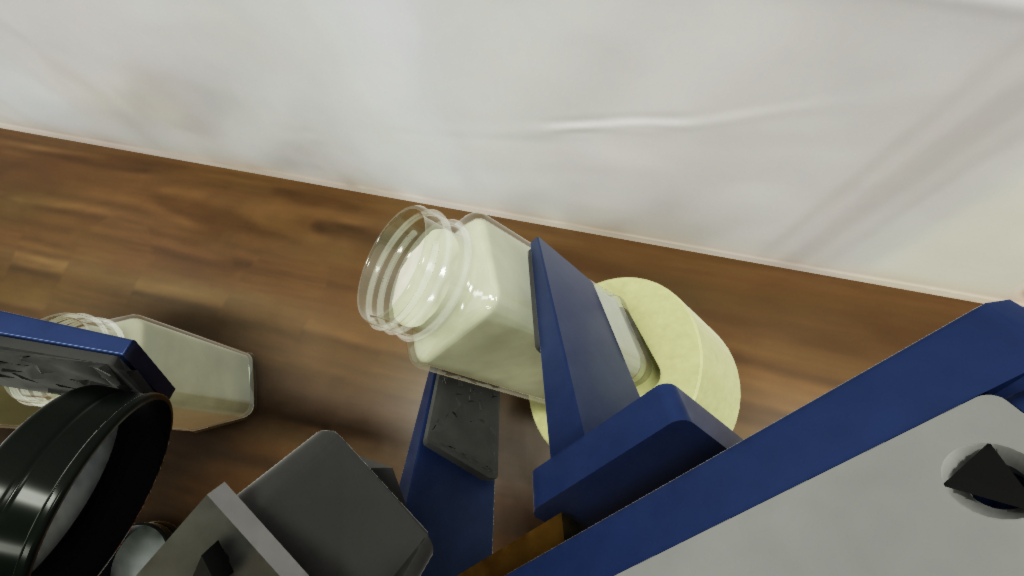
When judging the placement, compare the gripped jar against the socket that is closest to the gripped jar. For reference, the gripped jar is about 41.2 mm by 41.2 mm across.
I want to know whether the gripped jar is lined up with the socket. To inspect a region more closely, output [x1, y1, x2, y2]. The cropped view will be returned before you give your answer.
[260, 120, 700, 560]
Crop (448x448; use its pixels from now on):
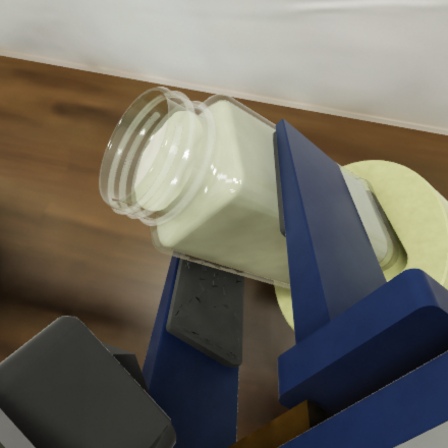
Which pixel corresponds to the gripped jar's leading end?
[342, 238]
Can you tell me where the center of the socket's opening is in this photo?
[348, 249]
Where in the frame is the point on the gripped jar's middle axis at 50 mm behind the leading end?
[258, 200]
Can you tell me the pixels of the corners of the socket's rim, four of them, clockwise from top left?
[297, 236], [369, 184], [413, 264], [326, 318]
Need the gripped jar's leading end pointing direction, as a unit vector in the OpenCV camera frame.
[0.70, 0.35, 0.62]
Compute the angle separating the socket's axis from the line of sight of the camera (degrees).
37°
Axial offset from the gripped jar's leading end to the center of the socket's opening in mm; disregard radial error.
7 mm
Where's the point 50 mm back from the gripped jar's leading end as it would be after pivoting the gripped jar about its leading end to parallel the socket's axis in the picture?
[263, 190]
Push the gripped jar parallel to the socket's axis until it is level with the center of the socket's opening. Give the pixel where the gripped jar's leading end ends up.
[351, 244]
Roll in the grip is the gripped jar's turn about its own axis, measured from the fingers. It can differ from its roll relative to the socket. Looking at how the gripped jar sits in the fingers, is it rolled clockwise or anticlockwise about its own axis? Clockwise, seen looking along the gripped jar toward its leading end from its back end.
Clockwise
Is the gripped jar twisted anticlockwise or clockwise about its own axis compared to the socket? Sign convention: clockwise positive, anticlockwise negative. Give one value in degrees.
5
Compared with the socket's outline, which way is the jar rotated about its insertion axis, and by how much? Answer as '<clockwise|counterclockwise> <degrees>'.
clockwise 5
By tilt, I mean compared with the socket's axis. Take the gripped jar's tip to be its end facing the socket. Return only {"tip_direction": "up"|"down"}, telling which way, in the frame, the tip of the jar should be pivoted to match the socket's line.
{"tip_direction": "down"}
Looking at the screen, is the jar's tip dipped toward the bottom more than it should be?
No
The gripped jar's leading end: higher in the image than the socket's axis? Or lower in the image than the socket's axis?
Higher
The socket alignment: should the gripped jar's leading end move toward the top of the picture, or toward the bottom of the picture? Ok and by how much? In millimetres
Down, 3 mm
